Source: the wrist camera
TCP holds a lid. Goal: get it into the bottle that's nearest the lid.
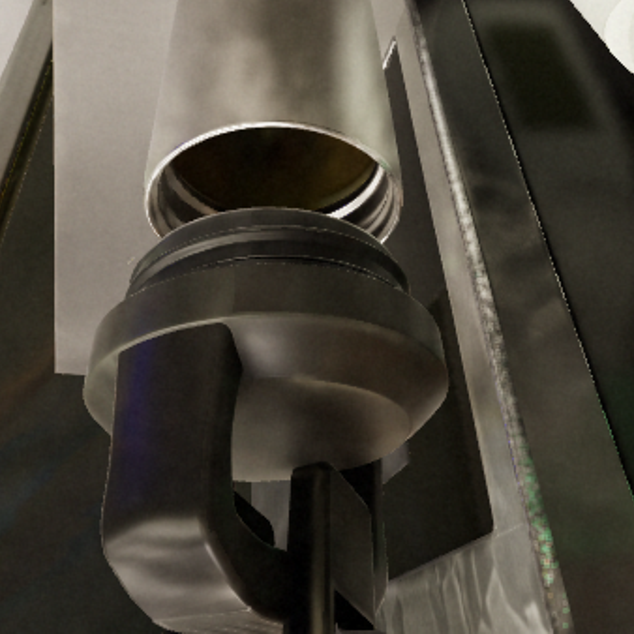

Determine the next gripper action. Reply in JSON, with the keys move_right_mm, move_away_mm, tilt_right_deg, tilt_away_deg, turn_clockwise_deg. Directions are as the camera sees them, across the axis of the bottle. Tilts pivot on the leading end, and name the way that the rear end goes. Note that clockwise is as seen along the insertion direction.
{"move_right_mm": 0.9, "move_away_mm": 11.6, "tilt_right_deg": 0, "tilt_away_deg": 1, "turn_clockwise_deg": 0}

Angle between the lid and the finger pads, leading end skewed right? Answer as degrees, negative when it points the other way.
1
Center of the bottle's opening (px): [274, 214]
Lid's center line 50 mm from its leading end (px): [269, 512]
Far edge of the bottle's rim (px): [273, 279]
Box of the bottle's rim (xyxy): [151, 127, 396, 277]
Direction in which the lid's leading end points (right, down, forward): [-0.05, -0.75, 0.66]
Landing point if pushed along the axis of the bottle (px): [271, 188]
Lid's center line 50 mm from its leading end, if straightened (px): [268, 514]
